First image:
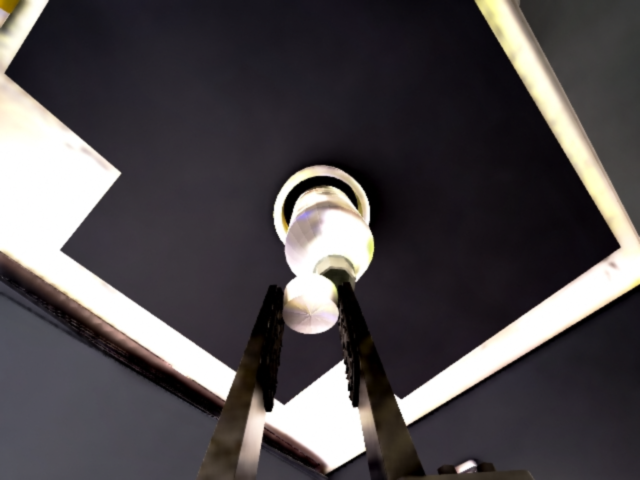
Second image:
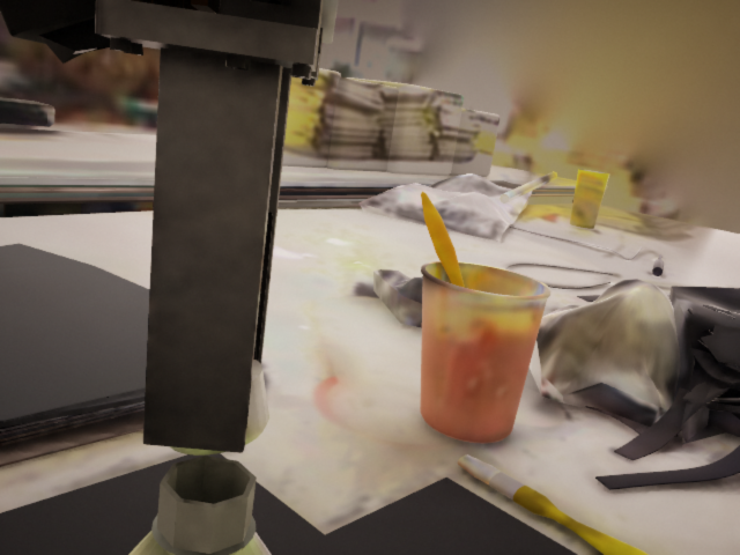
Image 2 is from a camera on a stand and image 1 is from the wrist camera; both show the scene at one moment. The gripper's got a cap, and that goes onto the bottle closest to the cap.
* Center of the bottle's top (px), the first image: (336, 284)
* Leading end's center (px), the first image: (310, 292)
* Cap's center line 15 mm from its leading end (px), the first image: (310, 312)
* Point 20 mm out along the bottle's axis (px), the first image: (339, 303)
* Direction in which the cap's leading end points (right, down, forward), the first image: [-0.02, -0.52, 0.85]
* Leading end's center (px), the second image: (216, 430)
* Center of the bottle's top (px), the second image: (209, 480)
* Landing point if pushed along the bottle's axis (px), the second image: (214, 450)
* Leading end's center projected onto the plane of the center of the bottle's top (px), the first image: (310, 286)
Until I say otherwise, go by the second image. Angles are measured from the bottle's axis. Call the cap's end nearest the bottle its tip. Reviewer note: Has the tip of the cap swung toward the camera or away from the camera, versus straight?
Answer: The tip has swung 2° toward the camera.
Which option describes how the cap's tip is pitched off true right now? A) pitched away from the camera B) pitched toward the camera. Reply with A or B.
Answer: B
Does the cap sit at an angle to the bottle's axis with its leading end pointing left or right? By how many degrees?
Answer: Right, 12 degrees
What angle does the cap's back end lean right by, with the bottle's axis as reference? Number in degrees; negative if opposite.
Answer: -12
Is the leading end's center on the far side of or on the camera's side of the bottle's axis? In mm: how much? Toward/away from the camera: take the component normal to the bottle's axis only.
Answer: Far side, 14.4 mm
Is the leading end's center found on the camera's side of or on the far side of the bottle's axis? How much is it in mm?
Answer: Far side, 14.4 mm
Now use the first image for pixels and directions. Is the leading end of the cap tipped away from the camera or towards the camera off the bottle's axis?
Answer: Towards
